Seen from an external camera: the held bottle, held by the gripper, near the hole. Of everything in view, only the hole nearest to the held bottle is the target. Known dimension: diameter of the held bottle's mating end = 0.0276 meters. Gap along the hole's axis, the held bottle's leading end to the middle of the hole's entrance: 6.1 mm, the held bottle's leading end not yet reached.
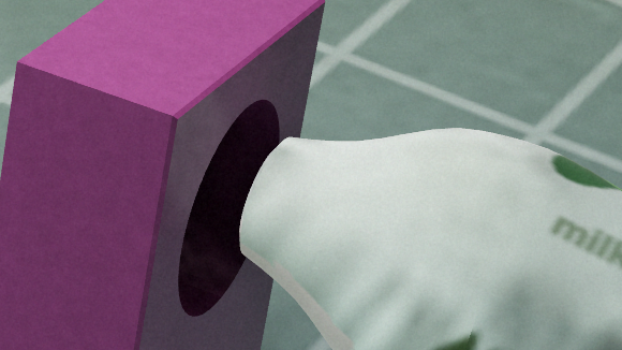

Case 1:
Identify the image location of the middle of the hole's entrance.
[229, 208]

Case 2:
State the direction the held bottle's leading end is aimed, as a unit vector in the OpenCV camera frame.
[-0.88, -0.36, 0.31]

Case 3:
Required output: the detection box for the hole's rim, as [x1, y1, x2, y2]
[178, 99, 279, 316]

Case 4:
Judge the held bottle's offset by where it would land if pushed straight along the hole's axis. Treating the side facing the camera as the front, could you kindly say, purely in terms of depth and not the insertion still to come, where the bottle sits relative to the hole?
In front of it

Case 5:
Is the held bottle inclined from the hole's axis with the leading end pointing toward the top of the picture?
Yes

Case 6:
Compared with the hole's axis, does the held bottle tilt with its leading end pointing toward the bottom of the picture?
No

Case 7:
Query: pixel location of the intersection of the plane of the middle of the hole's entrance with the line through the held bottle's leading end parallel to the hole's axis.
[222, 179]

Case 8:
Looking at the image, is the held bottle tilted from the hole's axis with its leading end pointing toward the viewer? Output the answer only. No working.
Yes

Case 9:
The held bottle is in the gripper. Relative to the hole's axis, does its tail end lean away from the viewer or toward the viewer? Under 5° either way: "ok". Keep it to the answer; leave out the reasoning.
ok

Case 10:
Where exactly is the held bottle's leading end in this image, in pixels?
[262, 194]

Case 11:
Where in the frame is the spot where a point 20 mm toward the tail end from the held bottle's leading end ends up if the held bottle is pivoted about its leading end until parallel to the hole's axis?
[399, 242]
